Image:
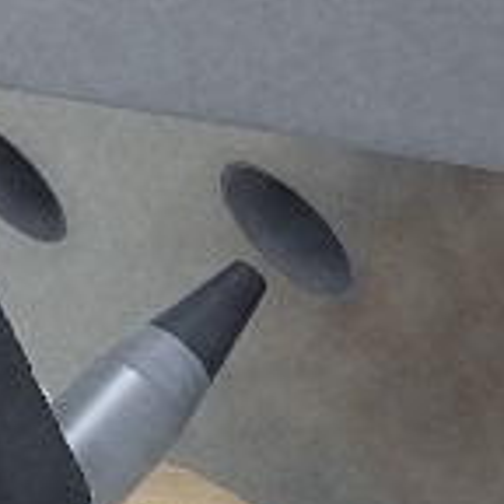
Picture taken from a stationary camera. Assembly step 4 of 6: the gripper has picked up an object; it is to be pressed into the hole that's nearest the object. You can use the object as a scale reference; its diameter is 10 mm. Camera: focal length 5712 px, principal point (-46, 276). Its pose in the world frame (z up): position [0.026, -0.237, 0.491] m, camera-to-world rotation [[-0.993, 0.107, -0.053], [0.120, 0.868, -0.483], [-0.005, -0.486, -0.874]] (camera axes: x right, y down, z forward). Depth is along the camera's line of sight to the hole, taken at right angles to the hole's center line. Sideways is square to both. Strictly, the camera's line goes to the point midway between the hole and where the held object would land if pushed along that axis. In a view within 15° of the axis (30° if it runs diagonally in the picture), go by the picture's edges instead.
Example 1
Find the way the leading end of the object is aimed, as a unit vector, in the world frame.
[-0.73, -0.68, 0.02]

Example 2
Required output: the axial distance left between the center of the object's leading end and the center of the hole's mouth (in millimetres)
5.4 mm

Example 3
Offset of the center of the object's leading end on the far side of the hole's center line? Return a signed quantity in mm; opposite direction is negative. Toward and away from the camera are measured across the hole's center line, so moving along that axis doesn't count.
-0.3

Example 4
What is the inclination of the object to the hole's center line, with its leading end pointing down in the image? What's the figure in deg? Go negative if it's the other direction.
-2

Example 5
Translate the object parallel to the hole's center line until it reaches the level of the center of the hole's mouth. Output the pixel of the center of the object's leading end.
(293, 233)

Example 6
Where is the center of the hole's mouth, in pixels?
(288, 231)

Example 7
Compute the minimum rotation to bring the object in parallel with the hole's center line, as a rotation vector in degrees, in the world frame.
[1, -1, -2]

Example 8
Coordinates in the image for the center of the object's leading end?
(250, 275)

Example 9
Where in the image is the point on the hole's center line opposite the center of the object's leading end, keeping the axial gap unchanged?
(246, 273)

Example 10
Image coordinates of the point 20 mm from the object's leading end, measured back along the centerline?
(96, 443)

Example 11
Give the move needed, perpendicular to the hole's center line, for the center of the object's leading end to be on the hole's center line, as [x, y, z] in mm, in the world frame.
[0.3, -0.3, -0.2]

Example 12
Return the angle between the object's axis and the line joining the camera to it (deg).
67°

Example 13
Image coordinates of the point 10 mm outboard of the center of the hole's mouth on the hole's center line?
(209, 310)
